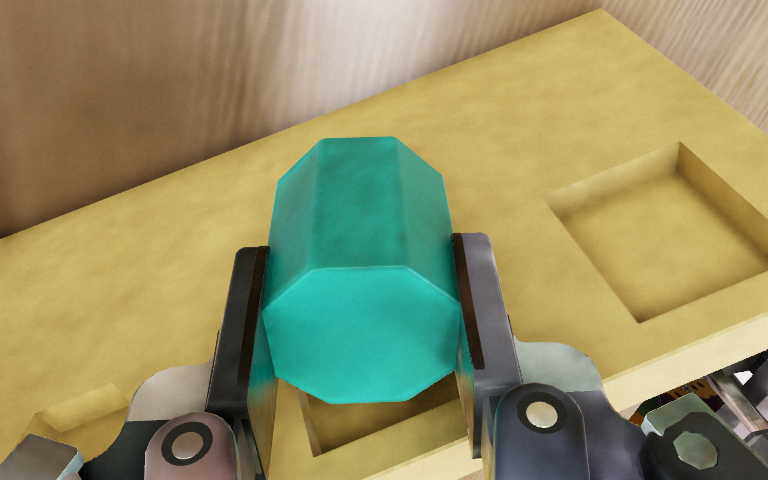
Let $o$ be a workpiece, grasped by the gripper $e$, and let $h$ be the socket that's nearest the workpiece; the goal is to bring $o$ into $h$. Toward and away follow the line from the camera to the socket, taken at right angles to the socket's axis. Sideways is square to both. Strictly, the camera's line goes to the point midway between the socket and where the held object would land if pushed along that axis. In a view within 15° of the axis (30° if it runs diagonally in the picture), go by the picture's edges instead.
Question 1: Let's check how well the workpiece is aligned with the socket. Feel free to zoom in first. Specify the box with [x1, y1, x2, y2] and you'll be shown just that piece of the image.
[200, 50, 630, 480]
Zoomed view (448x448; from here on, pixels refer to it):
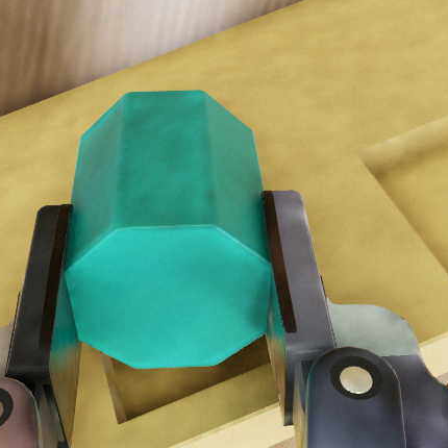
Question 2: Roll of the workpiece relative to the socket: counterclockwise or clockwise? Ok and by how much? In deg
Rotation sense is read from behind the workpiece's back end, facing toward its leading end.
Clockwise, 15°
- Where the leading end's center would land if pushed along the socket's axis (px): [178, 300]
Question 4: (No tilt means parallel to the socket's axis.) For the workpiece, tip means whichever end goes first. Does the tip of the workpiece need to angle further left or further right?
Further right
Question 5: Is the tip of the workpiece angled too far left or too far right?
Too far left
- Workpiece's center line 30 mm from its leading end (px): [168, 180]
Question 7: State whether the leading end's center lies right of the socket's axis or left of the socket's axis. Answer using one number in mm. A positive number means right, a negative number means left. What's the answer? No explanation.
0
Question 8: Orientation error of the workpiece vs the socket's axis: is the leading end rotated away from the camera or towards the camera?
Towards
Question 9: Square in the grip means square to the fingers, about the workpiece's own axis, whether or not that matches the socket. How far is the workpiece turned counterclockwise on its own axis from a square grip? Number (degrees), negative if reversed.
-1
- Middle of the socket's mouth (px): [179, 301]
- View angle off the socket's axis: 36°
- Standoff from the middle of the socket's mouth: 5 mm
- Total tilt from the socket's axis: 14°
